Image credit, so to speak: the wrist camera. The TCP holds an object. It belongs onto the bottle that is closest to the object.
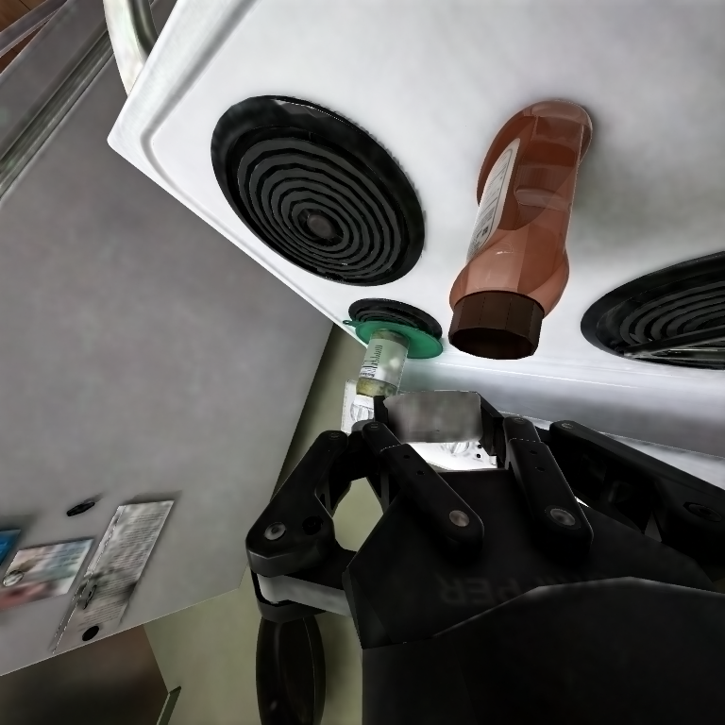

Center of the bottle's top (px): (489, 345)
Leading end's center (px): (429, 399)
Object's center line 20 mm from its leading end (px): (432, 435)
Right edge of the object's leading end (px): (479, 396)
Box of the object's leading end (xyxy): [383, 389, 479, 406]
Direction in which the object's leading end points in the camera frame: [-0.02, -0.95, 0.31]
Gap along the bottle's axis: 40.8 mm
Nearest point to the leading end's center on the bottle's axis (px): (474, 412)
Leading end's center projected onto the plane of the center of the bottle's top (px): (445, 336)
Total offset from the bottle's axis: 25.0 mm
